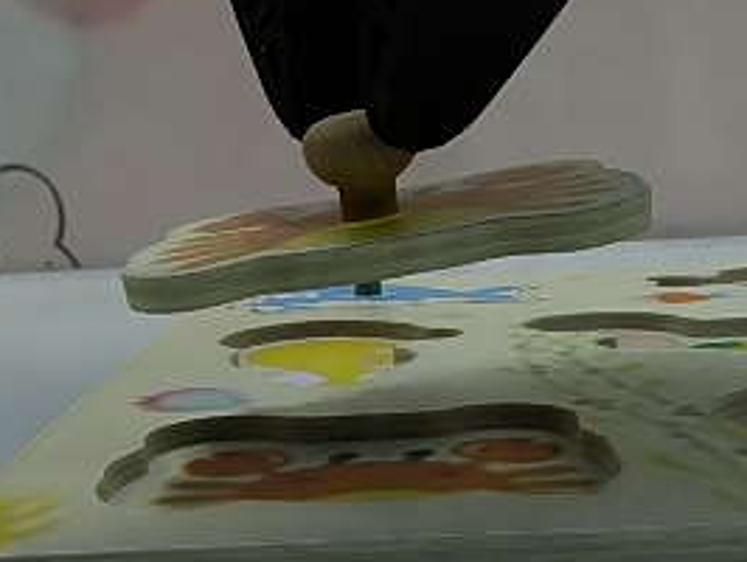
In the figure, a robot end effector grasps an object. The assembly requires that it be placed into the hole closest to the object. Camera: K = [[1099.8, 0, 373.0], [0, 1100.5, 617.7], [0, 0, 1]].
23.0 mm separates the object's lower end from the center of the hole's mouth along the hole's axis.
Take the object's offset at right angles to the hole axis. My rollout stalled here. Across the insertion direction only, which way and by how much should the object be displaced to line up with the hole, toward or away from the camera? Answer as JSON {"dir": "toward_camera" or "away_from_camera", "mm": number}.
{"dir": "toward_camera", "mm": 6.7}
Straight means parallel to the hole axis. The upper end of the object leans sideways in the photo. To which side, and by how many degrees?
Left, 6°
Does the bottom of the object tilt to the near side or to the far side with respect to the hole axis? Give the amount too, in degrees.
5 deg to the far side
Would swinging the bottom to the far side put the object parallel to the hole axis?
no
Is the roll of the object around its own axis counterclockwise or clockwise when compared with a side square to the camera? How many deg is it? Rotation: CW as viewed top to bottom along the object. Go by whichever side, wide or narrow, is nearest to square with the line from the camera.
3 deg clockwise
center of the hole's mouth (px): (359, 448)
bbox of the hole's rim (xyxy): [95, 403, 623, 508]
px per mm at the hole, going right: 8.2
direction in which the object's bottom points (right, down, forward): [0.16, 0.87, 0.46]
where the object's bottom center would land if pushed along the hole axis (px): (392, 433)
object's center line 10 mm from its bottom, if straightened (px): (380, 154)
